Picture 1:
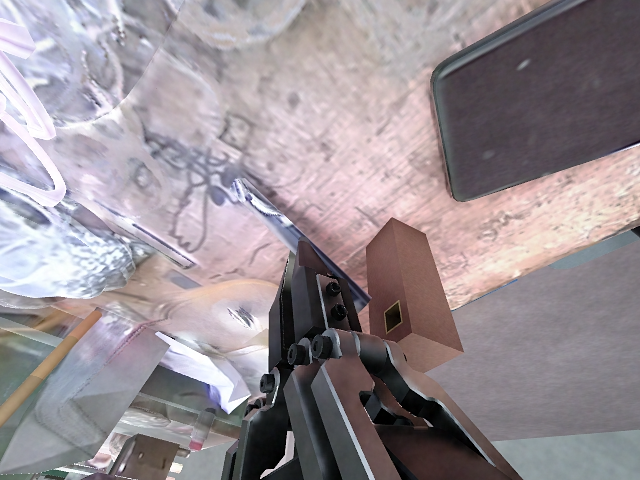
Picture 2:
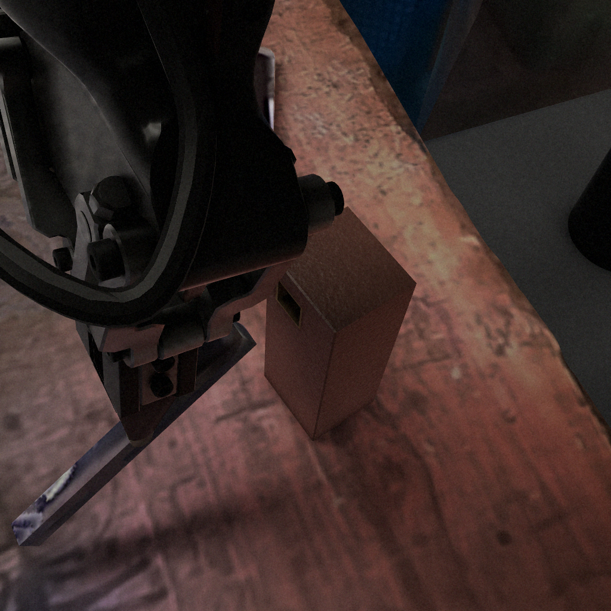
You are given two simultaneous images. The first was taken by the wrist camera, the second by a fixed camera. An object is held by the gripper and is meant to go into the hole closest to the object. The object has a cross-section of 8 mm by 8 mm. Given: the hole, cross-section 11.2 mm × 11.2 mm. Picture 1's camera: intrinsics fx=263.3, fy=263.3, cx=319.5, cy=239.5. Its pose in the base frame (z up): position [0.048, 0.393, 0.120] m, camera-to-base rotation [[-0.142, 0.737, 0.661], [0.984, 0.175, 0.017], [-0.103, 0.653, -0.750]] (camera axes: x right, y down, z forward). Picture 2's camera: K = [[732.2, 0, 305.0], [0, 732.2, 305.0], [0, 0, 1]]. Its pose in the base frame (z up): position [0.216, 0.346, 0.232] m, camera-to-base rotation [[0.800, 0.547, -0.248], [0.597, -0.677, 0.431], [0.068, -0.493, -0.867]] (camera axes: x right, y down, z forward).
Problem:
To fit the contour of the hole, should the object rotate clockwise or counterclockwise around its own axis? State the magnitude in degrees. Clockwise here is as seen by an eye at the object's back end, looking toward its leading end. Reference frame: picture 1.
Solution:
clockwise, 9°

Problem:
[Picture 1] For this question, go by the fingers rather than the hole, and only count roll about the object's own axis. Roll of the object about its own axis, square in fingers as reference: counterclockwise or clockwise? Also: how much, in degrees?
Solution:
clockwise, 1°

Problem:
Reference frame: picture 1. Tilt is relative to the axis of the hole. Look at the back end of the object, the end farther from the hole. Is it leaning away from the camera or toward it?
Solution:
Away

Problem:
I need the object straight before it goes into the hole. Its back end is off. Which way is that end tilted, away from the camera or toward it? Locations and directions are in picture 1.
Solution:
Away from the camera.

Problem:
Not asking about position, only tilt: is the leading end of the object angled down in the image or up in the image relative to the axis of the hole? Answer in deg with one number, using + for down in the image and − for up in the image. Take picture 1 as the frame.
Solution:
23

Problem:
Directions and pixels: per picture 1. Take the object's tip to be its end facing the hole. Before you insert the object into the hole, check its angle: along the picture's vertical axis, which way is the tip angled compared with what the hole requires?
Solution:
Down

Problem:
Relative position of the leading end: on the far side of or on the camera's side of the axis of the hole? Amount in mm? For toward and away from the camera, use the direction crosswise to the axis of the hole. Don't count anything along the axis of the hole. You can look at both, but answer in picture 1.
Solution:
far side, 0.1 mm
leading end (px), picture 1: (364, 306)
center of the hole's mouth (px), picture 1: (392, 316)
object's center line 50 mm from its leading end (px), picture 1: (293, 237)
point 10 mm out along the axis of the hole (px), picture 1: (375, 310)
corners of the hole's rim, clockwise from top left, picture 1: (385, 312), (398, 301), (401, 321), (387, 332)
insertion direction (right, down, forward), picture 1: [0.89, 0.39, 0.22]
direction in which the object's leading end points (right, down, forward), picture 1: [0.72, 0.67, -0.21]
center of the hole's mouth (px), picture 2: (288, 303)
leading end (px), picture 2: (243, 330)
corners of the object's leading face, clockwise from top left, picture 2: (229, 317), (243, 325), (256, 344), (242, 337)
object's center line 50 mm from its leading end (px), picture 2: (124, 442)
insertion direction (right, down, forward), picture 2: [0.81, -0.48, 0.33]
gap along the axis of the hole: 16.2 mm
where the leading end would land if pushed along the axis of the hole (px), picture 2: (289, 304)
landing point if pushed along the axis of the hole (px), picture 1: (392, 317)

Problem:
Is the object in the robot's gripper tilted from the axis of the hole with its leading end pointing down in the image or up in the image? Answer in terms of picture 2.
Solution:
up

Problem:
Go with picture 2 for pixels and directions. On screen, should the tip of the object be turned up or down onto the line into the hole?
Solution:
down
